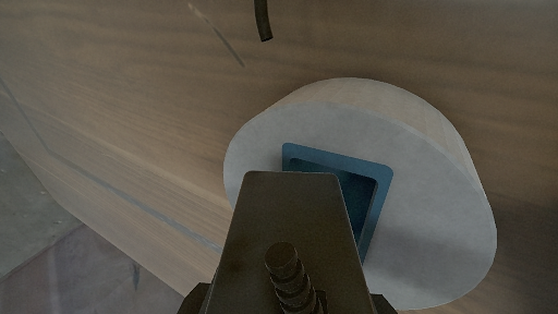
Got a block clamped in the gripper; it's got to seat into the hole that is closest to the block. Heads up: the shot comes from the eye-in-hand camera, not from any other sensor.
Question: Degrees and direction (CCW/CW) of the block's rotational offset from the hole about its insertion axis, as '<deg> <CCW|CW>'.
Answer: 2 CW

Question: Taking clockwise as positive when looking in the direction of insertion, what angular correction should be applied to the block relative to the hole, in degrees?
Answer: -2°

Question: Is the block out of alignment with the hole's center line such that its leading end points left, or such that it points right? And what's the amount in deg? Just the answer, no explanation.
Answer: 24° left

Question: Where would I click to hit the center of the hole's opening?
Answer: (322, 225)

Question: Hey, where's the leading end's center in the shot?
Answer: (288, 226)

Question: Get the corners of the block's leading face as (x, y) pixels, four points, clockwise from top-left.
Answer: (245, 167), (337, 170), (317, 267), (255, 263)

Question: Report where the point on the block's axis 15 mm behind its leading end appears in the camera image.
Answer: (287, 264)

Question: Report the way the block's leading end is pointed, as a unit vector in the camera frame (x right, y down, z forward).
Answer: [0.05, -0.57, 0.82]

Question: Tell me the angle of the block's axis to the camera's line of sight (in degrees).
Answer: 53

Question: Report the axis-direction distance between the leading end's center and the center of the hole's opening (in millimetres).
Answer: 9.2

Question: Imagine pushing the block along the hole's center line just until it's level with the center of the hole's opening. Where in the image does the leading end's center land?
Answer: (297, 210)
